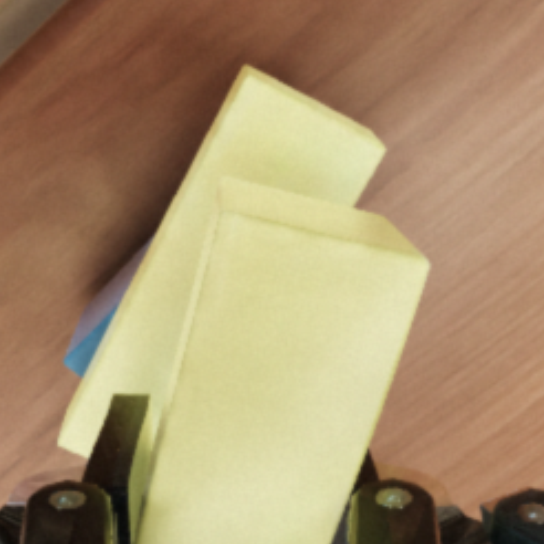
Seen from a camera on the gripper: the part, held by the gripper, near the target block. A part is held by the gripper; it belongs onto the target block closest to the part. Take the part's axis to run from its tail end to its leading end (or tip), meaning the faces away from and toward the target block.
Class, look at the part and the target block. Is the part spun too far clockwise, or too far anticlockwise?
anticlockwise

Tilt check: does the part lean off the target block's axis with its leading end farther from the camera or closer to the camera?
farther

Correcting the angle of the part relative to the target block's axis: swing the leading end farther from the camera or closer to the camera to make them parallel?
closer

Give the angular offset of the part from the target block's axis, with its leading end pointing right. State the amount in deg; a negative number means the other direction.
0
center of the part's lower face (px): (258, 362)
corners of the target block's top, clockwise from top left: (246, 72), (391, 148), (175, 496), (54, 446)
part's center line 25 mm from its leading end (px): (264, 429)
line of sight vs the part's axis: 23°
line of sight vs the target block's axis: 27°
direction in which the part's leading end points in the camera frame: [0.04, -0.23, 0.97]
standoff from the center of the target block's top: 20 mm
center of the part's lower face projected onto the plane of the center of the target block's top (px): (253, 310)
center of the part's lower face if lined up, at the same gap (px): (204, 365)
